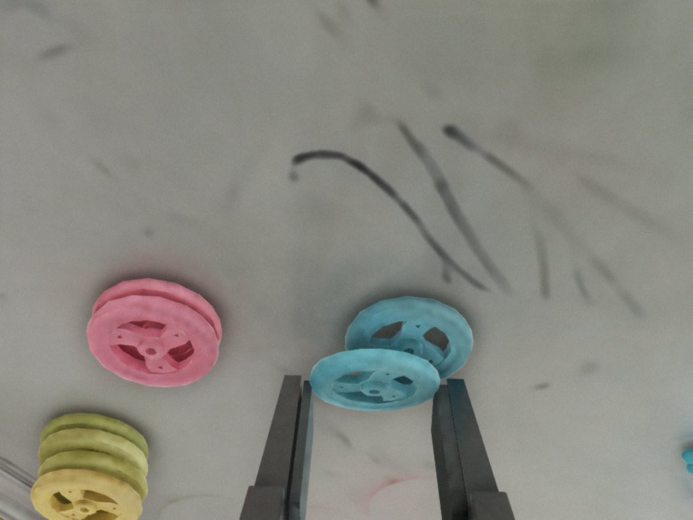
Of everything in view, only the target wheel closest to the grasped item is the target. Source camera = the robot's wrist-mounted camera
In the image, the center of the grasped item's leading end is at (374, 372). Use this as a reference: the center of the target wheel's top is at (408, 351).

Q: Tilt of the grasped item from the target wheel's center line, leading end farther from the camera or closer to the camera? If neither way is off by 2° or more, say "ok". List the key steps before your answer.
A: Leading end at (374, 372)
10 mm back along its center line: (374, 412)
If it were straight, that would be at (374, 407)
The difference has a component of 6.2 px farther from the camera
At about 2.53 px/mm, that's 6.2 / 2.53 = 2.5 mm
Its back end leans asin(2.5 / 10) = 14° that way, so its leading end points closer to the camera
Answer: closer
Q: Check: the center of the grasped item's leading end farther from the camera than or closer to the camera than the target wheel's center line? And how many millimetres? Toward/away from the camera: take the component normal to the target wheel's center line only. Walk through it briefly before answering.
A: Leading end at (374, 372), target wheel at (408, 351)
Gap along the axis ≈ 4.5 mm
Pushed straight on, it lands at (374, 357)
Its miss has a component of 5.5 px farther from the camera
Scale that way ≈ 2.63 px/mm
Offset = 5.5 / 2.63 = 2.1 mm
Answer: farther, 2.1 mm
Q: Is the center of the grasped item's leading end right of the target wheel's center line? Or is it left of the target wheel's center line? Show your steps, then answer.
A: Leading end at (374, 372), target wheel at (408, 351)
Gap along the axis ≈ 4.5 mm
Pushed straight on, it lands at (374, 357)
Its miss has a component of 34.0 px left
Scale that way ≈ 4.19 px/mm
Offset = 34.0 / 4.19 = 8.1 mm
Answer: left
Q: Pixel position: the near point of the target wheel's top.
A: (409, 309)
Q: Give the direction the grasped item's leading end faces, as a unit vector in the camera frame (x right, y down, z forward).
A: [0.03, -0.85, 0.52]
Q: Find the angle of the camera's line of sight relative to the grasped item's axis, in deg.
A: 67°
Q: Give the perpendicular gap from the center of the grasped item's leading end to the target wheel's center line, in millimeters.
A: 8.4 mm
